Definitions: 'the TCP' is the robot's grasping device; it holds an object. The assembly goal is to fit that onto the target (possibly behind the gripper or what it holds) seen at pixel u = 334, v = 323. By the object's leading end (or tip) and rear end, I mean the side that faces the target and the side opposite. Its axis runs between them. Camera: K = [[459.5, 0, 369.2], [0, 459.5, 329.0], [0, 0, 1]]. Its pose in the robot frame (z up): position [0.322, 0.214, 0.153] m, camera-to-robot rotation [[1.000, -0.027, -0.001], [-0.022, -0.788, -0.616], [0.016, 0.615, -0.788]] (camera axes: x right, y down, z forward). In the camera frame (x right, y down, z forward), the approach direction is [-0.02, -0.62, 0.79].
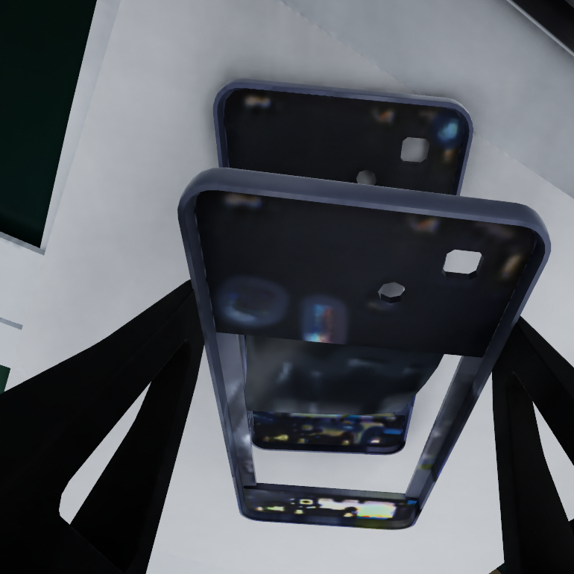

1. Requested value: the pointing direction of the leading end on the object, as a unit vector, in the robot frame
[0.04, 0.14, -0.99]
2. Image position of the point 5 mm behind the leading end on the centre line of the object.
(341, 423)
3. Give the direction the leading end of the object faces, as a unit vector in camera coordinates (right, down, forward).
[0.02, -0.72, 0.69]
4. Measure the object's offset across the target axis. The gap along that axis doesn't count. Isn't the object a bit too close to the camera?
No
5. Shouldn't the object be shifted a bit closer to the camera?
Yes
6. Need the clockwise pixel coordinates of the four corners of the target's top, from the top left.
(206, 77), (481, 104), (403, 457), (248, 450)
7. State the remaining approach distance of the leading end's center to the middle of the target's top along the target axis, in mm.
40.3 mm
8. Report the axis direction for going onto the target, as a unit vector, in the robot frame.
[0.00, 0.00, -1.00]
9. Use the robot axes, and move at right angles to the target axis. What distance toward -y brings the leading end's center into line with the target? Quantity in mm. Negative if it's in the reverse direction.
-5.8
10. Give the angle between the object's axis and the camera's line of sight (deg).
56.4
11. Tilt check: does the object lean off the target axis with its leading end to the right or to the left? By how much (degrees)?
1.2° right
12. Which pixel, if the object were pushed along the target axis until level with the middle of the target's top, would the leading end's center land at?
(345, 334)
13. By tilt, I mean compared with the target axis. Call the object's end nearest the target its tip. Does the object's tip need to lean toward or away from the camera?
It needs to lean away from the camera.
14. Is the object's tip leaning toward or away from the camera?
It's leaning toward the camera.
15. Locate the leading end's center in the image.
(342, 410)
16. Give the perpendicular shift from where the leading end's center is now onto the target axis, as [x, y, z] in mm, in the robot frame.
[-4.2, 5.8, 0.0]
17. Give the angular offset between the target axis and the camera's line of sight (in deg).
37.4
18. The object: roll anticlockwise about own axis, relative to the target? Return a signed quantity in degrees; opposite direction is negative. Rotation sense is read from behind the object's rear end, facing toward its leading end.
-1.7
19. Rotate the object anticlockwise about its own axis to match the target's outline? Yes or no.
Yes
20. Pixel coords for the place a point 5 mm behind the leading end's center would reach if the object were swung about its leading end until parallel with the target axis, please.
(342, 422)
